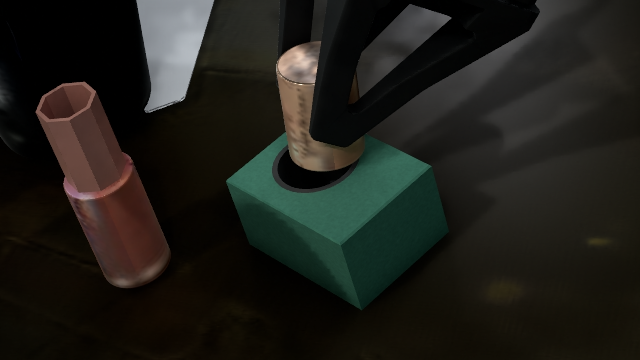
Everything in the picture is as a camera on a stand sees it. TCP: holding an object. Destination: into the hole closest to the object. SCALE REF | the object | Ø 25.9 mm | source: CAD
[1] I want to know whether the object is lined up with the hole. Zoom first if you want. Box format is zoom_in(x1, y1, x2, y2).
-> zoom_in(220, 40, 440, 260)
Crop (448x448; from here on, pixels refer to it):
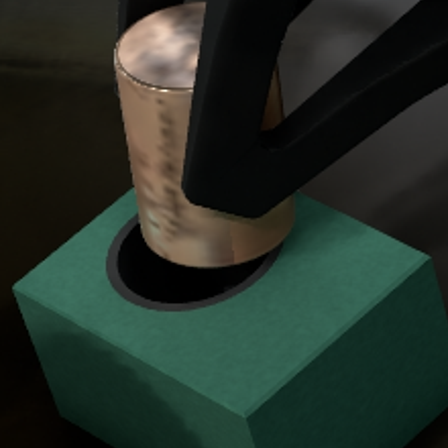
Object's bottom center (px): (218, 222)
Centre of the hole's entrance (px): (194, 247)
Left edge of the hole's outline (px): (118, 272)
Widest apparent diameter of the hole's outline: 161 px
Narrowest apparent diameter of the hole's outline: 102 px
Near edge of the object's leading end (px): (234, 267)
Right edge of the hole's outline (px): (271, 222)
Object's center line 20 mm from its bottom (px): (204, 124)
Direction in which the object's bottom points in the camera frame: [0.12, 0.79, 0.61]
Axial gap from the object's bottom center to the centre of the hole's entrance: 2.4 mm
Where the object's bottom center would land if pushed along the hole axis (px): (222, 232)
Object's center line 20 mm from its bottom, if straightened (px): (190, 131)
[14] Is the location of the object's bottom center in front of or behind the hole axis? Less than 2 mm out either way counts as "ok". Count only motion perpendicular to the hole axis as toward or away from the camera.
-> ok
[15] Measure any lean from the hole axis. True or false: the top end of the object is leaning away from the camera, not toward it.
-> True
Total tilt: 8.1 deg
